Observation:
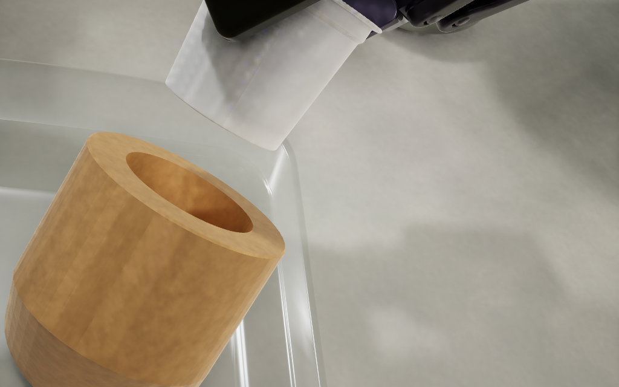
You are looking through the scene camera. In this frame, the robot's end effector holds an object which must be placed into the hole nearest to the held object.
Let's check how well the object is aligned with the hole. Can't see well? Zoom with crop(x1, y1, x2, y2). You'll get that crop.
crop(10, 0, 330, 320)
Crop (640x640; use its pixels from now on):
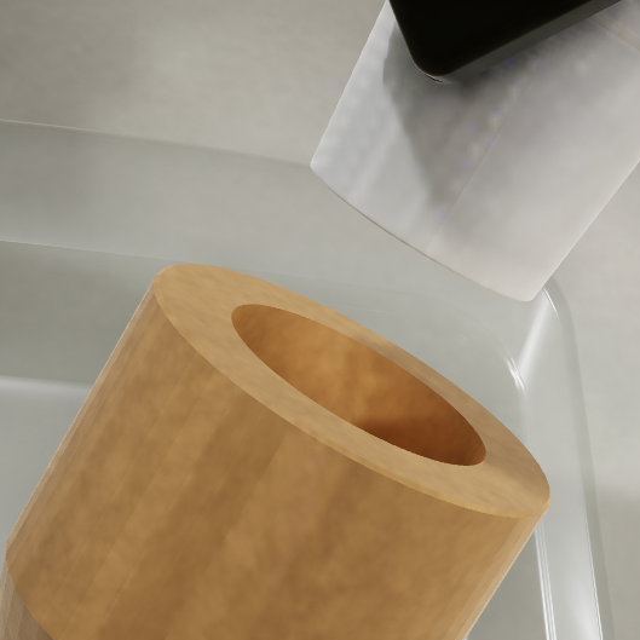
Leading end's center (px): (422, 232)
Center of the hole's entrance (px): (361, 383)
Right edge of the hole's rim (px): (485, 455)
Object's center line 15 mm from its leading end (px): (478, 140)
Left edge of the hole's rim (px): (234, 308)
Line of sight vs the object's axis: 82°
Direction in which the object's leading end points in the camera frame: [-0.53, 0.83, 0.16]
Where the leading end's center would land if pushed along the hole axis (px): (340, 369)
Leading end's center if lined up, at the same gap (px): (444, 245)
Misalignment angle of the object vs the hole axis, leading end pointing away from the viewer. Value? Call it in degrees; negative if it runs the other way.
-1
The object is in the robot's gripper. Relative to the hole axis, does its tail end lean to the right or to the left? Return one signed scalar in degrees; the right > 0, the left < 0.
1
